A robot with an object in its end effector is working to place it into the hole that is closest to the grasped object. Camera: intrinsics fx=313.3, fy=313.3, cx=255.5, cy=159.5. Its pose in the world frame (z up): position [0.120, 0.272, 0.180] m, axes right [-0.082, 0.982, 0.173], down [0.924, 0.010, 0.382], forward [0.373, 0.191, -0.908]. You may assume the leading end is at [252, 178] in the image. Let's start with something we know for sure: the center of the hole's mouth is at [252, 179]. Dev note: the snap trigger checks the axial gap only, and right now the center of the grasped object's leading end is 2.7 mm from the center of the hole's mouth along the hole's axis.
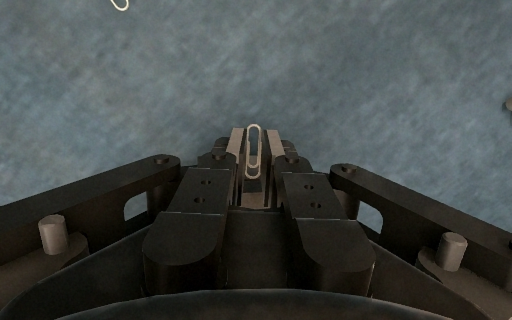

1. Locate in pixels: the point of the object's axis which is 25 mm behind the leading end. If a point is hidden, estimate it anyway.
[254, 131]
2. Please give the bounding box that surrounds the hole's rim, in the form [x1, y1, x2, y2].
[243, 178, 260, 181]
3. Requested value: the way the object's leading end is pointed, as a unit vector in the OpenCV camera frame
[-0.06, 0.93, 0.37]
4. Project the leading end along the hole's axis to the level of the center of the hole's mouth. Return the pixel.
[252, 183]
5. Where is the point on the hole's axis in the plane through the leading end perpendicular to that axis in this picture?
[252, 175]
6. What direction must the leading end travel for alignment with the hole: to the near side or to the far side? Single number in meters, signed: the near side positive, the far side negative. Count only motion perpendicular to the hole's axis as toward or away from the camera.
-0.0040
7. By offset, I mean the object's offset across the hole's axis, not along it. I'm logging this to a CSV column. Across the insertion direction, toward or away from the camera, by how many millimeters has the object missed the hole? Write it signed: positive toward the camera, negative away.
4.0
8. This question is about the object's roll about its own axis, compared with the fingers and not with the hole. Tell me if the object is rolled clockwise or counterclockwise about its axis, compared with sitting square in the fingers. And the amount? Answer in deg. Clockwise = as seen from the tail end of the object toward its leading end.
Unclear from this view: probably between 6° clockwise and 24° counterclockwise. I'd look again from closer, or from another side.
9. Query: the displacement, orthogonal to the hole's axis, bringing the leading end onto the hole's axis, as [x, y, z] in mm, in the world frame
[0.0, 0.7, -3.9]
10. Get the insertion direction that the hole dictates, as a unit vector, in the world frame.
[1.00, 0.03, 0.00]
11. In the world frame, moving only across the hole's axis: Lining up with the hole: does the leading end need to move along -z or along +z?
-z
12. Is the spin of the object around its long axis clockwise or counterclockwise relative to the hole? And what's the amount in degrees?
Can't tell exactly from this view: somewhere between 24° clockwise and 5° counterclockwise. I'd look again from closer, or from another side.
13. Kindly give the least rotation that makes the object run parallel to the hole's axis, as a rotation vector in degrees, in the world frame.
[0, 0, 0]
